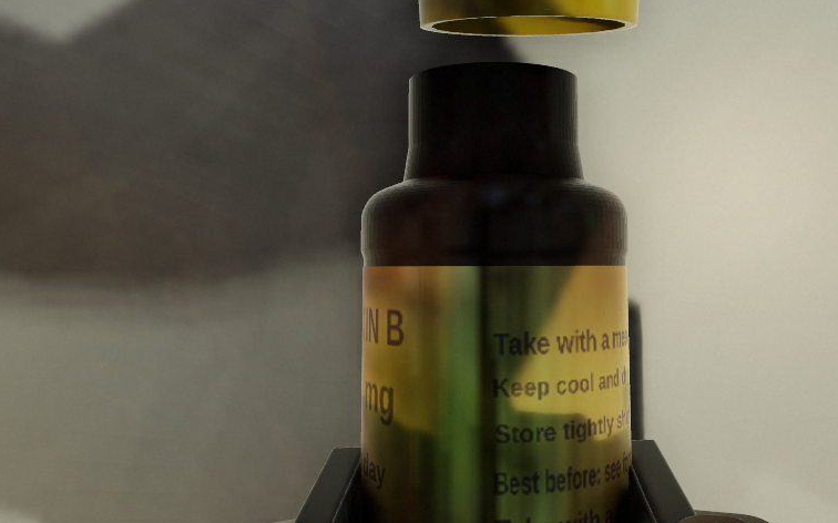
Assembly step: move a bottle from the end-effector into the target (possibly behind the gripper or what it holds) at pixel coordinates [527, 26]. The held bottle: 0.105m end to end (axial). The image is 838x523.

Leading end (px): [493, 82]
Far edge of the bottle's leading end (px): [495, 99]
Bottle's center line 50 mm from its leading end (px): [495, 348]
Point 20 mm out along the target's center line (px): [527, 133]
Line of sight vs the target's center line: 85°
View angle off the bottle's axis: 77°
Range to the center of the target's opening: 15.8 cm
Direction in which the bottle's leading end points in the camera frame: [0.00, -0.99, 0.11]

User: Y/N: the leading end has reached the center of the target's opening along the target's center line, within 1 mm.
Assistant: No
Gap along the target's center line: 10.3 mm
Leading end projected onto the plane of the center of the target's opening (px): [493, 27]

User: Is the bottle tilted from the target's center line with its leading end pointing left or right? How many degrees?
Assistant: Left, 1°

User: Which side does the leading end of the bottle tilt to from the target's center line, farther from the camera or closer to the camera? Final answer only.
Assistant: Farther

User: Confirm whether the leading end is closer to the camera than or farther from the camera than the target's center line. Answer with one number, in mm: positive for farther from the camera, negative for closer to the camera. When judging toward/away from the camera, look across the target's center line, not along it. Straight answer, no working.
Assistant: 1.2
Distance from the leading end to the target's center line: 6.6 mm
